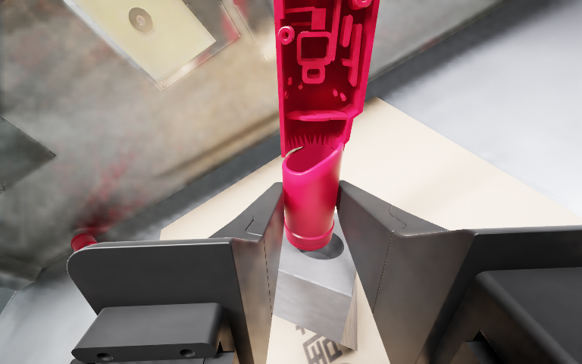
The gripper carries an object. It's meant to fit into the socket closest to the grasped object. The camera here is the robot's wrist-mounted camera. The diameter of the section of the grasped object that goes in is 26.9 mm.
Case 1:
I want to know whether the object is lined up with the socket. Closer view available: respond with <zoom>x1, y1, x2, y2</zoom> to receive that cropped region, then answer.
<zoom>190, 60, 460, 330</zoom>
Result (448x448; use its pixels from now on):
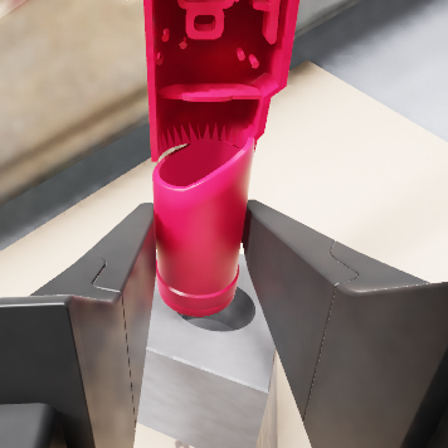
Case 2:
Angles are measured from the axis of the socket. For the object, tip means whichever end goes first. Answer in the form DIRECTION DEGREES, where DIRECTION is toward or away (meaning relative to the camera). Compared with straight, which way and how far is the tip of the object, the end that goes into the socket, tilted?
away 14
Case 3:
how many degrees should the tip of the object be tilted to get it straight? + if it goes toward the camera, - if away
+14°
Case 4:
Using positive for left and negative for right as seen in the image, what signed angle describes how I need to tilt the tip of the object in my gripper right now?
3°
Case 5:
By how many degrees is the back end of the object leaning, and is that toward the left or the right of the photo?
3°, toward the left.
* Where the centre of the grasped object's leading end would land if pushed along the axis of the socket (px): [194, 300]
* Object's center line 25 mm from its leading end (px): [198, 228]
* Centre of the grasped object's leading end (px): [196, 285]
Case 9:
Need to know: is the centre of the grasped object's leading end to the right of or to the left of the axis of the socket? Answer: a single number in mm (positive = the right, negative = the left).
-7
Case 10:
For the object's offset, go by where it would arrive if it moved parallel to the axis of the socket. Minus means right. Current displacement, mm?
7 mm
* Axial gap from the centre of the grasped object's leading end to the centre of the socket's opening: 6 mm
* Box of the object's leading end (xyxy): [157, 258, 235, 317]
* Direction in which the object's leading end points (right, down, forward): [0.02, 0.81, 0.59]
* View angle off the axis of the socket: 54 degrees
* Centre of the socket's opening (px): [213, 302]
